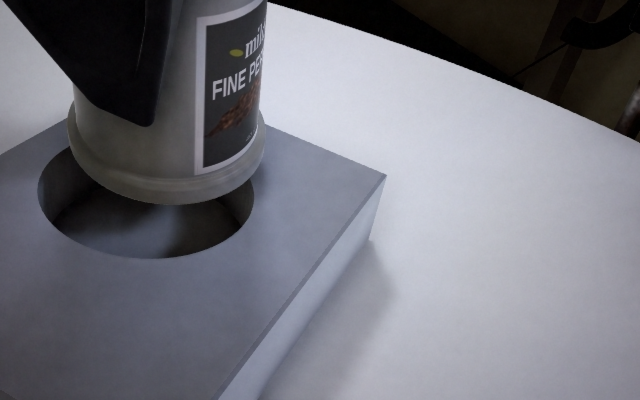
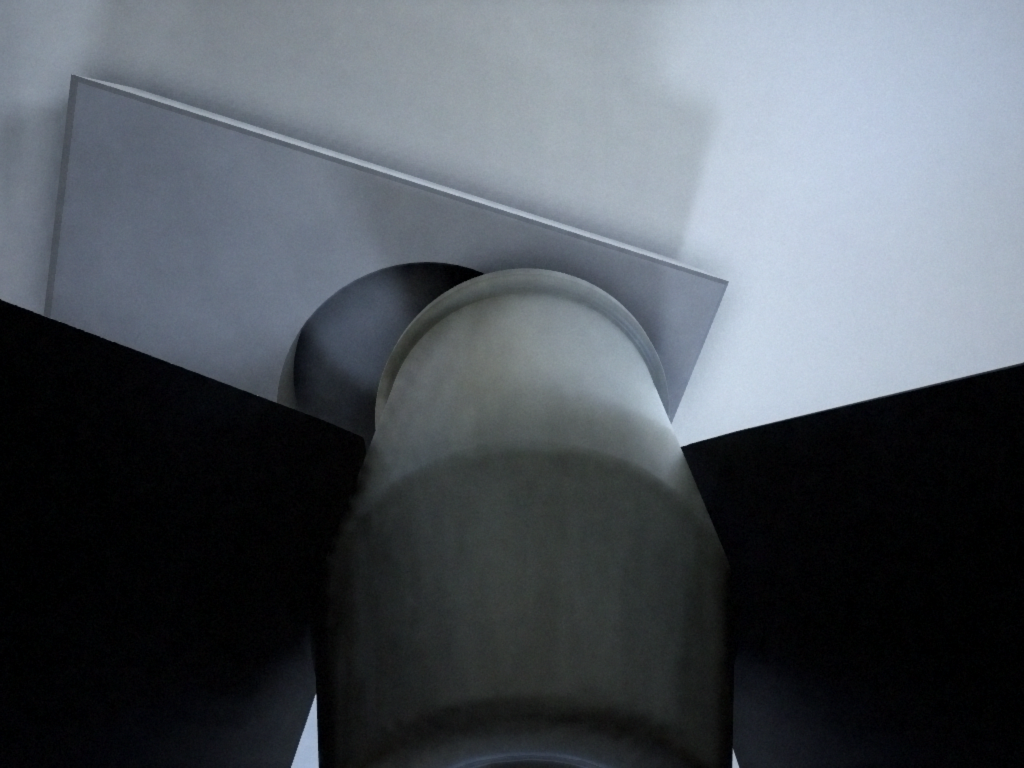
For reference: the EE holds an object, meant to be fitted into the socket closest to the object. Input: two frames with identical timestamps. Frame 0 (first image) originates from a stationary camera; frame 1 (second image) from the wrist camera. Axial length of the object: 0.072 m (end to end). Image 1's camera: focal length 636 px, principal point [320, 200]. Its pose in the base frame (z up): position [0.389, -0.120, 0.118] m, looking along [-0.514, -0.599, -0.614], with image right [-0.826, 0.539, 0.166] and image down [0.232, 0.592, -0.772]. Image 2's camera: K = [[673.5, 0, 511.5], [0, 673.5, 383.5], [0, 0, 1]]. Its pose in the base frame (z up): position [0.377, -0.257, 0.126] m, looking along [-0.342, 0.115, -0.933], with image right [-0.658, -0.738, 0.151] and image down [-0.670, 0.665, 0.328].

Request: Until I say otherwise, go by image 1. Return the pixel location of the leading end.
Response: [169, 138]
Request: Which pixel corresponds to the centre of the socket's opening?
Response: [149, 186]
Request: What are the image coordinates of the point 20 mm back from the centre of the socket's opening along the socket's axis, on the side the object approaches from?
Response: [149, 112]
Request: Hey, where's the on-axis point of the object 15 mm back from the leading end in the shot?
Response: [169, 89]
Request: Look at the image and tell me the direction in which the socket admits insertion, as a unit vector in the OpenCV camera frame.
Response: [-0.17, 0.77, 0.61]
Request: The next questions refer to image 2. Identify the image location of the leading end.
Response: [521, 411]
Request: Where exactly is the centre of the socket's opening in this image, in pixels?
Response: [426, 411]
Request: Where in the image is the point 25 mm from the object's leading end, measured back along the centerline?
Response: [525, 490]
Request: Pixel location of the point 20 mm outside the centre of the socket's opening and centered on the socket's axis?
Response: [431, 465]
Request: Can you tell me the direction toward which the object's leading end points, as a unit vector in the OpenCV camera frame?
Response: [0.00, -0.36, 0.93]
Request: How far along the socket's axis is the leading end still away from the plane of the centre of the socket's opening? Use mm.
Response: 3.9 mm
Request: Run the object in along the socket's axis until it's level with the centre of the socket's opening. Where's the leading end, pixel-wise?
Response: [517, 403]
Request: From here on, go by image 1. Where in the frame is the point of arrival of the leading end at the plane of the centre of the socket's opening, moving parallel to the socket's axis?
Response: [169, 151]
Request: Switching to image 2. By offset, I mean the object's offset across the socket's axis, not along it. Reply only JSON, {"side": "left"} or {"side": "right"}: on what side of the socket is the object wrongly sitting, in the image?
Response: {"side": "right"}
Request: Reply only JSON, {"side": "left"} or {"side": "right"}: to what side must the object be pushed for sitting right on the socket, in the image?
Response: {"side": "left"}
